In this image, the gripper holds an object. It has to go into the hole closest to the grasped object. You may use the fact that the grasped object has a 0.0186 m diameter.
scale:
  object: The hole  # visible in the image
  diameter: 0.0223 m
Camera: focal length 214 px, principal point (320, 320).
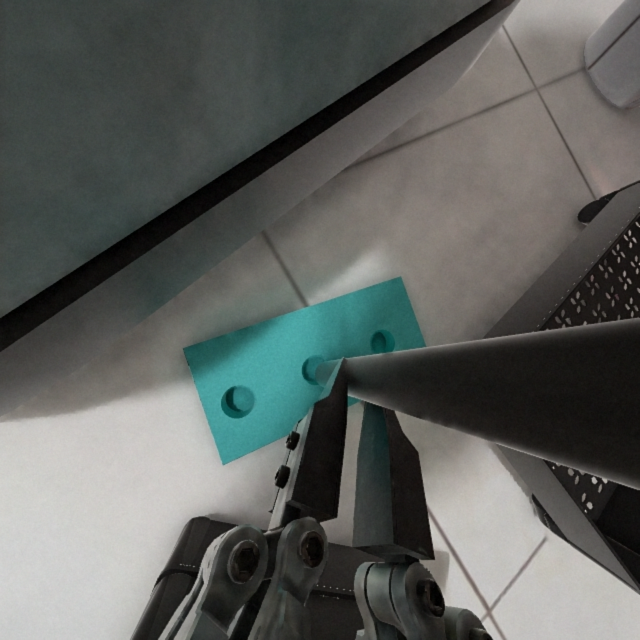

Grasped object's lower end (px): (327, 374)
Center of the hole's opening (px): (316, 369)
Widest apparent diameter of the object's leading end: 27 px
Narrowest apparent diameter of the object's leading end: 25 px
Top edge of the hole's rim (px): (316, 354)
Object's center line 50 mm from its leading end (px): (354, 376)
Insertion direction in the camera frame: [-0.21, 0.09, 0.97]
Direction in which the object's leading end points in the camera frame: [-0.23, 0.22, 0.95]
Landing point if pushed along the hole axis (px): (324, 372)
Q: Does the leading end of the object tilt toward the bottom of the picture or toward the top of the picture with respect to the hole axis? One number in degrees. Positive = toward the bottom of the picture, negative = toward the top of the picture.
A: 7.4
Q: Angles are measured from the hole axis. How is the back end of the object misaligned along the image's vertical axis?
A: Tilted up
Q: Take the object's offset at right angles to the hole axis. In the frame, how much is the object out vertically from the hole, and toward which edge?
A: 2.2 mm, toward the bottom edge
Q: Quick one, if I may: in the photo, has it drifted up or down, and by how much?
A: Down, 2.2 mm
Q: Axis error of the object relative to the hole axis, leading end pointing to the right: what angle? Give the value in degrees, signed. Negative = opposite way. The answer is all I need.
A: -1.2
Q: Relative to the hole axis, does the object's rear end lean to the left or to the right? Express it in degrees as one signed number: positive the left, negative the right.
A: -1.2
